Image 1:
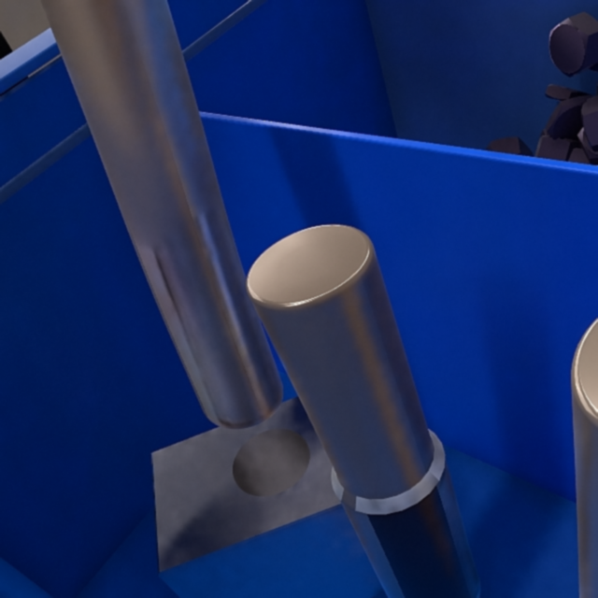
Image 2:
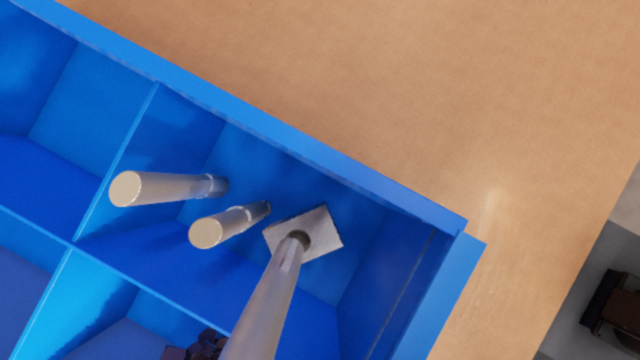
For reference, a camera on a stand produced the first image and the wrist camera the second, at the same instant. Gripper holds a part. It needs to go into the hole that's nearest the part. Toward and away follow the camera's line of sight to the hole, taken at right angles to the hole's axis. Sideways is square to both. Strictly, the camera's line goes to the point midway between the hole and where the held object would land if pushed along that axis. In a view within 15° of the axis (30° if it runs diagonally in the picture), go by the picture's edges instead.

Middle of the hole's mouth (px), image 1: (270, 461)
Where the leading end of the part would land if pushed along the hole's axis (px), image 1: (279, 462)
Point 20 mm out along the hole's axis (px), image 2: (294, 247)
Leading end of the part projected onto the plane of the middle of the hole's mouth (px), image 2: (294, 241)
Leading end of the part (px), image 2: (290, 248)
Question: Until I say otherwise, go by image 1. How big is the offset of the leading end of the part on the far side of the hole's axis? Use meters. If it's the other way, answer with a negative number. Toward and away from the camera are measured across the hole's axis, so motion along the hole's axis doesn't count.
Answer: -0.0017
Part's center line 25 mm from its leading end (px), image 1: (214, 313)
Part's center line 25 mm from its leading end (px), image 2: (283, 265)
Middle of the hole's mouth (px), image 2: (297, 242)
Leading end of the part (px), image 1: (245, 404)
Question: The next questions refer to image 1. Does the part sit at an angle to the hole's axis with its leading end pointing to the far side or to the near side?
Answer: Near side
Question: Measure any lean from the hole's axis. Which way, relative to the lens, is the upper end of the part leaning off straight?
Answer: Away from the lens
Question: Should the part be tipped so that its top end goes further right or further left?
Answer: left
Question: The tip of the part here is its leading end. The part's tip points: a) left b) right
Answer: a
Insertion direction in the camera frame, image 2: [0.02, 0.01, 1.00]
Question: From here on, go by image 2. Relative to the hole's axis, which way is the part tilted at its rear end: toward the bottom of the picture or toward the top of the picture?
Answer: Down
